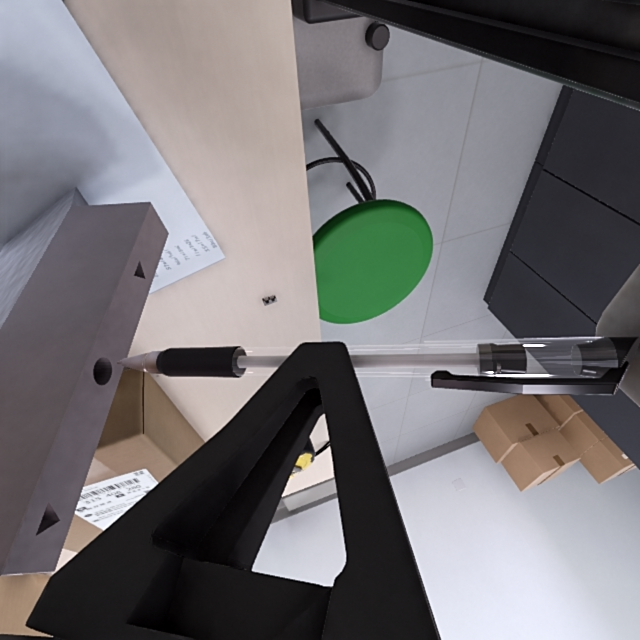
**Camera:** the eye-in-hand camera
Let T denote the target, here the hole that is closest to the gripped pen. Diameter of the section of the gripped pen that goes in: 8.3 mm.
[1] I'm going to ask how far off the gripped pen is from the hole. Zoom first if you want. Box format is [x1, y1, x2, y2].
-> [30, 290, 190, 450]
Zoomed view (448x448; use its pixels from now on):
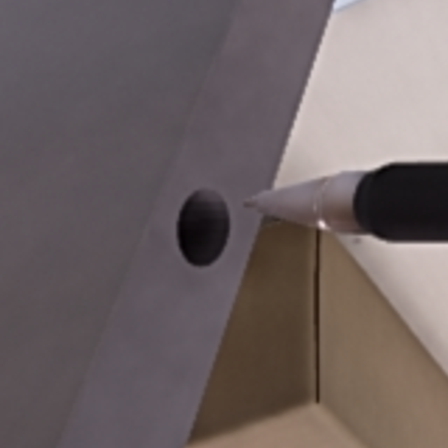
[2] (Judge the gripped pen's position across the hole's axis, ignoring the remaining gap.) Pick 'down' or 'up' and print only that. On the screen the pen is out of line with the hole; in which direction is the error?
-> up
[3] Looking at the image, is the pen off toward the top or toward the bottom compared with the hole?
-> It's off toward the top of the image.
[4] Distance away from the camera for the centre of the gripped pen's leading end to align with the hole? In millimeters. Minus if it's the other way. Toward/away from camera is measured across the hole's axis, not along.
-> 7.1
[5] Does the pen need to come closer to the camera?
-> No.
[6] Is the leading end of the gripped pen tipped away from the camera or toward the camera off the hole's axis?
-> away
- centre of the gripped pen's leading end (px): (245, 203)
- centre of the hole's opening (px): (204, 227)
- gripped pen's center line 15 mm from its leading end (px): (333, 202)
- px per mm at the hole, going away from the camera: 4.7
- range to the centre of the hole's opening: 17.1 cm
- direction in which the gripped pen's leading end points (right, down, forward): [-0.95, 0.04, 0.31]
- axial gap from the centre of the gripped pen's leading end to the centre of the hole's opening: 10.9 mm
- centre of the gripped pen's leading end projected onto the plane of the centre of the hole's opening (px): (170, 205)
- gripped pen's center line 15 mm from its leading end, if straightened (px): (351, 200)
